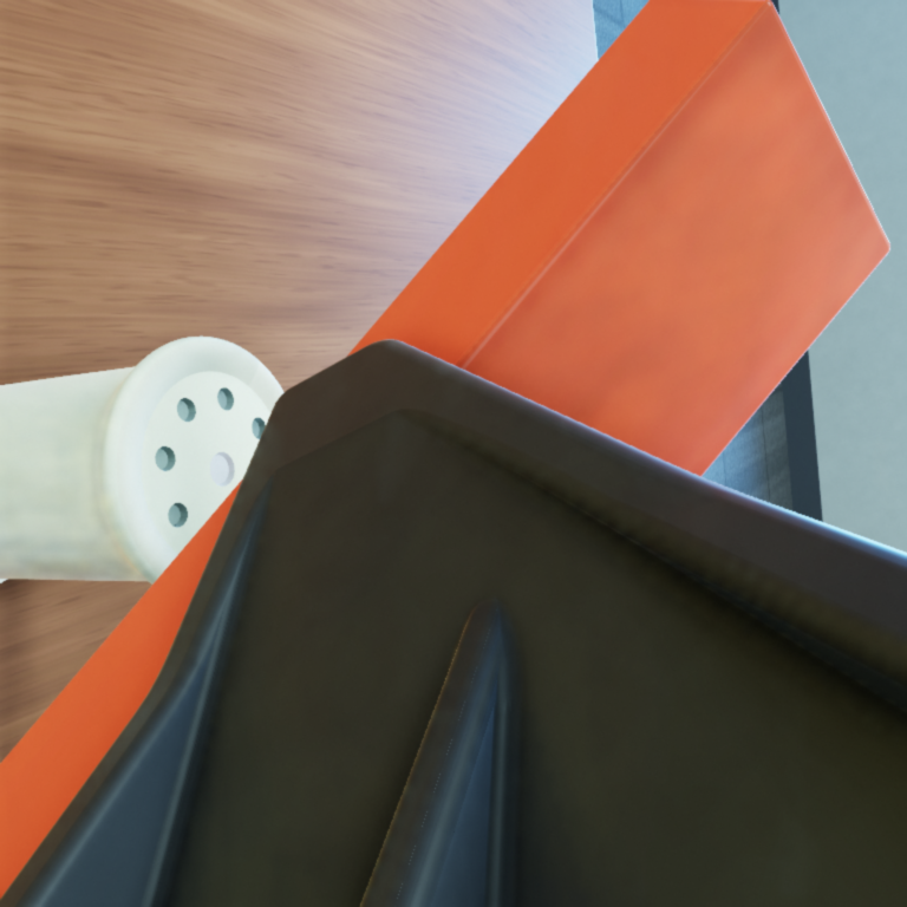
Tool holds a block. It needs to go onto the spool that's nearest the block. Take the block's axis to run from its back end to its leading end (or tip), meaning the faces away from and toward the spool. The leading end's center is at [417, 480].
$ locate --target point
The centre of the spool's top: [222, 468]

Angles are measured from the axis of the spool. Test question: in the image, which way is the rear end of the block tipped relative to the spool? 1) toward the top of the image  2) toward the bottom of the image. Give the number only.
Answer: 2
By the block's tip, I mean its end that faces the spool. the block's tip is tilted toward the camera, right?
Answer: no
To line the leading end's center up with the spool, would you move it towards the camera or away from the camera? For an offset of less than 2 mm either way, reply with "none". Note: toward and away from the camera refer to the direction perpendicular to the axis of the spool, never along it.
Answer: Away
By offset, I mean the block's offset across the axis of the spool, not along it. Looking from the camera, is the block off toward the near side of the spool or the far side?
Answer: Near side
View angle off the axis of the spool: 45°
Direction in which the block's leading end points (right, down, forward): [-0.48, -0.38, 0.79]
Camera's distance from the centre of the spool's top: 11.1 cm
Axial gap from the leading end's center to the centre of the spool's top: 28.7 mm
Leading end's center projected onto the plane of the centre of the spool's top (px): [191, 491]
